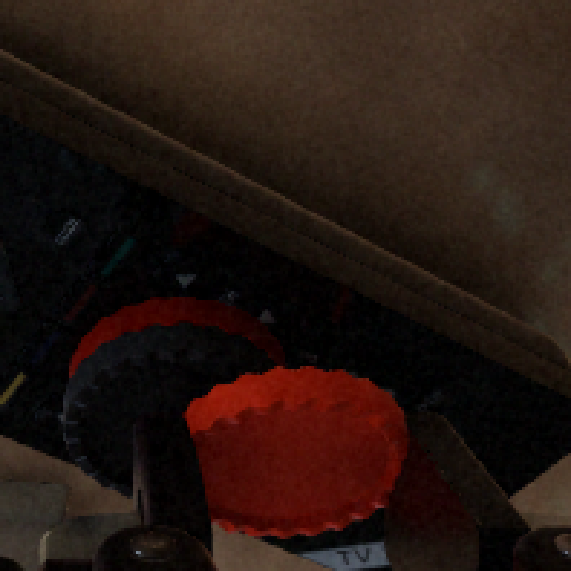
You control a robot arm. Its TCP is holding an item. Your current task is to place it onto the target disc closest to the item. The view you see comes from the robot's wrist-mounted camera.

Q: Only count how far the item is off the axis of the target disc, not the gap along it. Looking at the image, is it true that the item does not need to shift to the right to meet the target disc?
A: Yes
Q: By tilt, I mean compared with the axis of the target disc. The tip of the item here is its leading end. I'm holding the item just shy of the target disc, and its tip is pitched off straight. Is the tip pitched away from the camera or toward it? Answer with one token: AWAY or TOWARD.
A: TOWARD
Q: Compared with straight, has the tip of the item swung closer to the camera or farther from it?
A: closer
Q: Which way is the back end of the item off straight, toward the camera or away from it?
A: Away from the camera, by 6°.
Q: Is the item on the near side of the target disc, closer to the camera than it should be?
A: Yes
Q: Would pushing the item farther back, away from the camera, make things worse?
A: No
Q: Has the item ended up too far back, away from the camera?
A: No
